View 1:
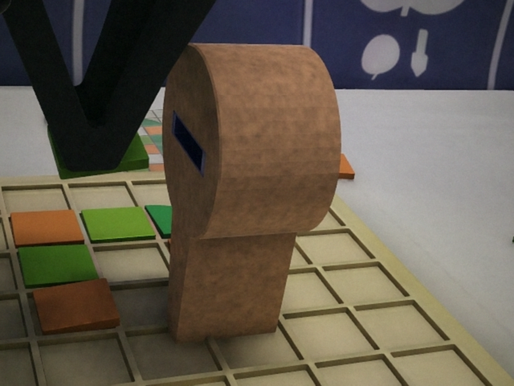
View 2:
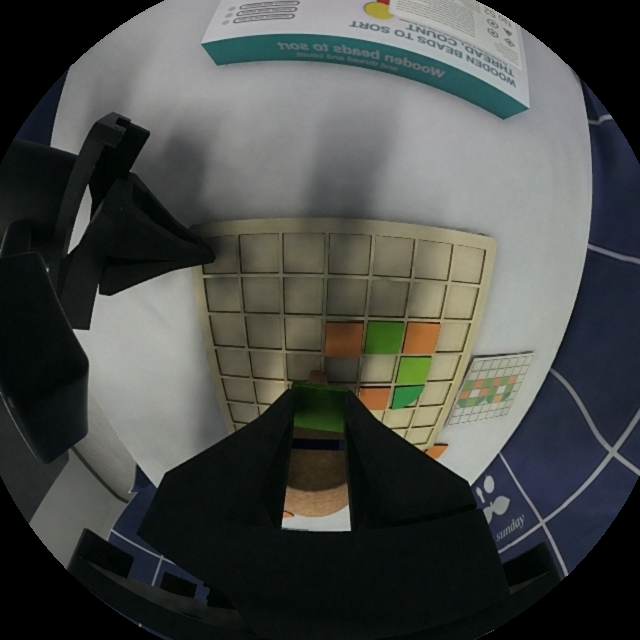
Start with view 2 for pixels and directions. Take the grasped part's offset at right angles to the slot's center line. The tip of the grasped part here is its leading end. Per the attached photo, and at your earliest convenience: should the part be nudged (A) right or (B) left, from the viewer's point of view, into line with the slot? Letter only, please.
B
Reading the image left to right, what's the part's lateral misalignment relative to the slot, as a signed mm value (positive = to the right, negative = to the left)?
+2.9 mm
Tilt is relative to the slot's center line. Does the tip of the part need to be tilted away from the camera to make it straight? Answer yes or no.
yes
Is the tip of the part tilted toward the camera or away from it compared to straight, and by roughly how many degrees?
Toward the camera, 5°
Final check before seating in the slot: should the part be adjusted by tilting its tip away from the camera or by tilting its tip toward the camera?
It should be adjusted by tilting its tip 5° away from the camera.
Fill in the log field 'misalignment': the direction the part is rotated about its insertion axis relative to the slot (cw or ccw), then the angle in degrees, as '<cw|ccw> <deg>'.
cw 7
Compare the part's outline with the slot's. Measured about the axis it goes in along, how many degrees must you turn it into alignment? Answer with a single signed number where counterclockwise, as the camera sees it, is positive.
+7 degrees
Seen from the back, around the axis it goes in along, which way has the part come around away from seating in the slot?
Clockwise
